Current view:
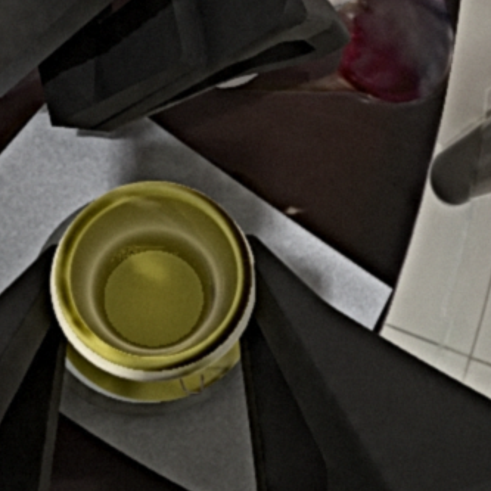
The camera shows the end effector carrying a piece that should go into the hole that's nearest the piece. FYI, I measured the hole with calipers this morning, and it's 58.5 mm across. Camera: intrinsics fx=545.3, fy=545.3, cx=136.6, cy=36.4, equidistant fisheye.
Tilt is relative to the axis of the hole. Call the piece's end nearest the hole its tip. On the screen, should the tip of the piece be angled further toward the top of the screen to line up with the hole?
Yes
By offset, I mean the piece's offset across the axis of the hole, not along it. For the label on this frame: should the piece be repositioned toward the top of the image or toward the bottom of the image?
Bottom
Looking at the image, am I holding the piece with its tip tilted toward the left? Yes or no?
No
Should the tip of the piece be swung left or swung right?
It should be swung left.
